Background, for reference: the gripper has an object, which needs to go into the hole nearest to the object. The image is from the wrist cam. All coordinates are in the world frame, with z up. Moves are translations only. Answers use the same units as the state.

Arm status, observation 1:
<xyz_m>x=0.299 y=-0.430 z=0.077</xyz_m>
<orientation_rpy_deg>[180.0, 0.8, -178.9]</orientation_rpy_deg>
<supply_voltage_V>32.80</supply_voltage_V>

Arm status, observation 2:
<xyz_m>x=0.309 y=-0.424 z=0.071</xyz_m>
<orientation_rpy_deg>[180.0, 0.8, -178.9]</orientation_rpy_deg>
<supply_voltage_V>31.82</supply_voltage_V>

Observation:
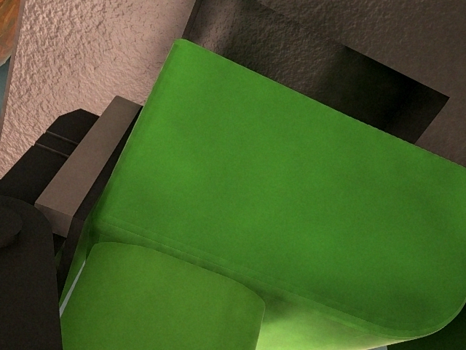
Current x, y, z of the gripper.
x=0.309 y=-0.424 z=0.071
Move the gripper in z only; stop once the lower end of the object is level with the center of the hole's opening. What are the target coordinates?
x=0.309 y=-0.424 z=0.056
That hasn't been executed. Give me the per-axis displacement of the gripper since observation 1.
x=0.010 y=0.006 z=-0.006
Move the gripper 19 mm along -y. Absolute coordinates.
x=0.309 y=-0.443 z=0.071
